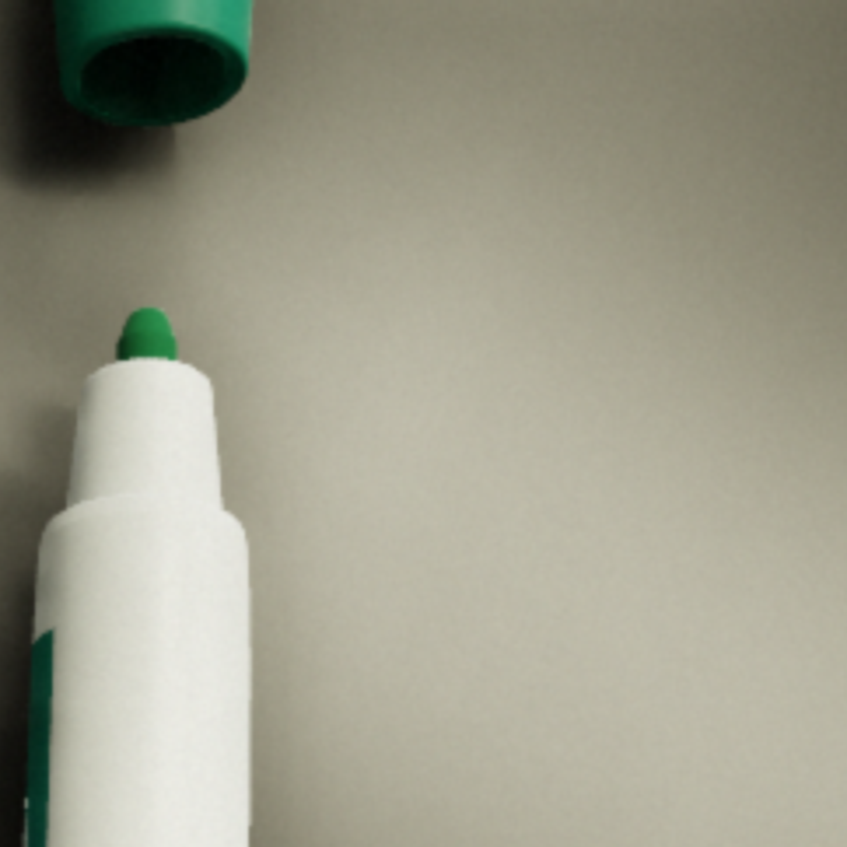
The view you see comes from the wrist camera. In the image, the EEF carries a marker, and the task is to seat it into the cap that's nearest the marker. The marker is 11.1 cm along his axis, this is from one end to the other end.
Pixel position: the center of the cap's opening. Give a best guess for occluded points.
(153, 80)
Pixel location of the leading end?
(147, 314)
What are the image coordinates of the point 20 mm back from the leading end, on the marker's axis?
(142, 526)
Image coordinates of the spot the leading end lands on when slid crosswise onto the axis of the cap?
(146, 322)
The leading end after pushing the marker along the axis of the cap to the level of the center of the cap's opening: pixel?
(155, 70)
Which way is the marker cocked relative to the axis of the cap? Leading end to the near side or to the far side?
far side
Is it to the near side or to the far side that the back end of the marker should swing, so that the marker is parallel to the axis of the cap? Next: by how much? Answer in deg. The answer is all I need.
2° to the far side
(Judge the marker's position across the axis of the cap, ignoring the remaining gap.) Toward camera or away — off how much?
1.5 mm toward the camera.
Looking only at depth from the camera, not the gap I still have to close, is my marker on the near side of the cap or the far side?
It's on the near side.
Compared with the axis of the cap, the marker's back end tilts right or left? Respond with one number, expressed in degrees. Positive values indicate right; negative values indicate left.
0
